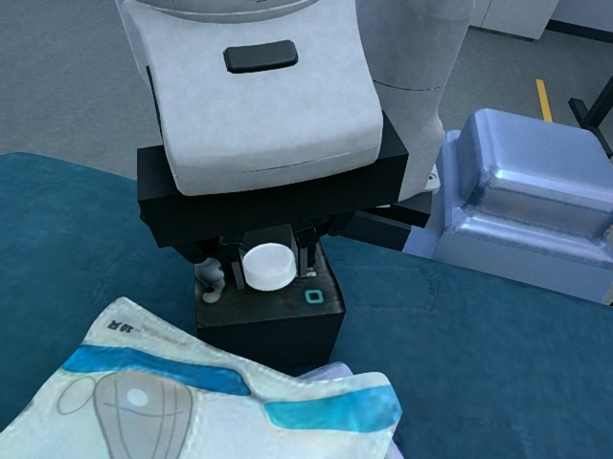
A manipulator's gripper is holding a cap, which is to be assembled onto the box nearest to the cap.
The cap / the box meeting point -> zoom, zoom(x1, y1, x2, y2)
zoom(140, 170, 420, 450)
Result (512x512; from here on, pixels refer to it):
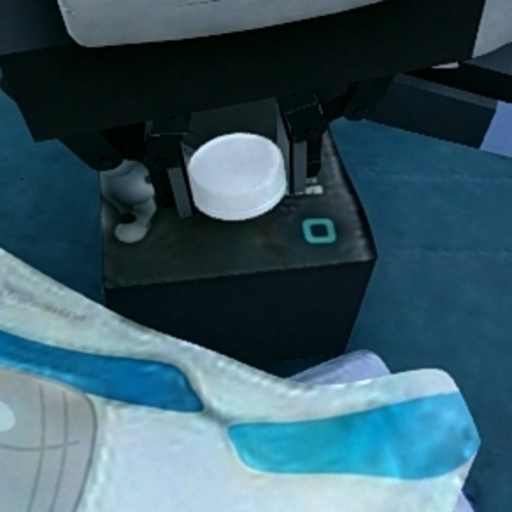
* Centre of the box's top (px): [229, 174]
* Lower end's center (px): [238, 185]
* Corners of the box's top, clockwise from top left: [94, 98], [325, 87], [382, 261], [102, 290]
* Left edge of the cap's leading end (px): [191, 187]
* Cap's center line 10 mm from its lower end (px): [236, 167]
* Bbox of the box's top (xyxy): [94, 87, 382, 290]
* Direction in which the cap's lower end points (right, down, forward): [0.06, 0.79, 0.61]
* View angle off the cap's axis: 48 degrees
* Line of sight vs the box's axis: 40 degrees
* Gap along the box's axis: 10.0 mm
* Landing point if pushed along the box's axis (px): [237, 200]
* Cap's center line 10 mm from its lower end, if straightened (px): [240, 169]
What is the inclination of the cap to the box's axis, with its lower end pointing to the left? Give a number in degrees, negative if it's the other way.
-12
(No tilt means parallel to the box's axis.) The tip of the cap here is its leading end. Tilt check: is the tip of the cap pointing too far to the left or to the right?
right
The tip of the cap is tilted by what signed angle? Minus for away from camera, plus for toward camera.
+7°
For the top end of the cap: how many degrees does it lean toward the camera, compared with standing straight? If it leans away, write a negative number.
-7°
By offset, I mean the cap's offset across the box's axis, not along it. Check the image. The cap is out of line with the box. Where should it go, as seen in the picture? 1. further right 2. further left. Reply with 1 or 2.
2
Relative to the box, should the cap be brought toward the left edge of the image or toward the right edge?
It should be brought toward the left edge.
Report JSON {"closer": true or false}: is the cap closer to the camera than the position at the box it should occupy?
{"closer": true}
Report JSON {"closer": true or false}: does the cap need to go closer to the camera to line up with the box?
{"closer": false}
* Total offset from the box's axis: 14.3 mm
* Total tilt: 14 degrees
